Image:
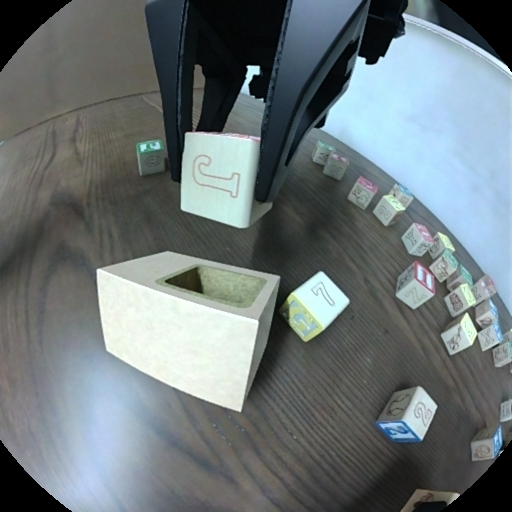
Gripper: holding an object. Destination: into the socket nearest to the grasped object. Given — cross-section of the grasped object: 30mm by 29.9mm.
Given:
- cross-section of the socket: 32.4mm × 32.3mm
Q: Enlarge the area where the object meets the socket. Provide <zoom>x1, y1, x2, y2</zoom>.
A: <zoom>80, 140, 320, 380</zoom>
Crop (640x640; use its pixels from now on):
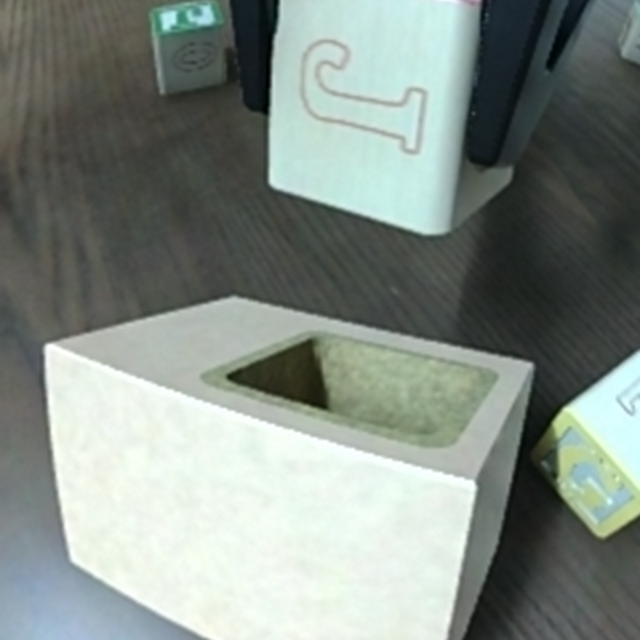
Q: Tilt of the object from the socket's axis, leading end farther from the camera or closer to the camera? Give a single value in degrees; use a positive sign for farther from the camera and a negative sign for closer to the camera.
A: 21
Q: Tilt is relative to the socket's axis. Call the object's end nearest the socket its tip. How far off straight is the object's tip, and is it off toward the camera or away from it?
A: 21°, away from the camera
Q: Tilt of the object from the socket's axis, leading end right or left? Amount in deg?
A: right, 3°
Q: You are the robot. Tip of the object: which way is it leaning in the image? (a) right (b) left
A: a
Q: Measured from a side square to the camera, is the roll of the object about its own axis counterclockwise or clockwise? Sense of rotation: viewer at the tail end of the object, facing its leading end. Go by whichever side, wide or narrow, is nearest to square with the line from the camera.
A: clockwise
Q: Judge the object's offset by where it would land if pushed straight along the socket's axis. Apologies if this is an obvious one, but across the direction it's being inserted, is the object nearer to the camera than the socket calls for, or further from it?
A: further
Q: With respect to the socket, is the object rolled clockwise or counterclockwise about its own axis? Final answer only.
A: clockwise
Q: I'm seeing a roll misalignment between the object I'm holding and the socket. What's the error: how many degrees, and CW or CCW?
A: 6° CW
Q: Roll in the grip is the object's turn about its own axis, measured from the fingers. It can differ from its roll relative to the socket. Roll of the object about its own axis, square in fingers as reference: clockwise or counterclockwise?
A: clockwise
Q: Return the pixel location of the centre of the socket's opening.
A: (363, 376)
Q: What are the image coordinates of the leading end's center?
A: (396, 180)
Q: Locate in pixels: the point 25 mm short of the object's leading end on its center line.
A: (415, 22)
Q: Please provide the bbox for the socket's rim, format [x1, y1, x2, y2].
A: [215, 334, 484, 439]
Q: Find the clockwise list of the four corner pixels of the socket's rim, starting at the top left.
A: (215, 378), (319, 334), (484, 372), (432, 439)
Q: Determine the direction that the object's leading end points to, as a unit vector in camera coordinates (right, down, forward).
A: [-0.15, 0.83, 0.54]
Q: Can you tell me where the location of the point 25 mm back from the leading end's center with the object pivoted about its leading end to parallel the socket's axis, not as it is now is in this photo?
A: (421, 28)
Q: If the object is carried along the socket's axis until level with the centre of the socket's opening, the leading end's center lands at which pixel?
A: (371, 363)
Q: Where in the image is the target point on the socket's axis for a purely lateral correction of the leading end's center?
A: (389, 179)
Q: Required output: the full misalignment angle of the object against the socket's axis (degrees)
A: 22°
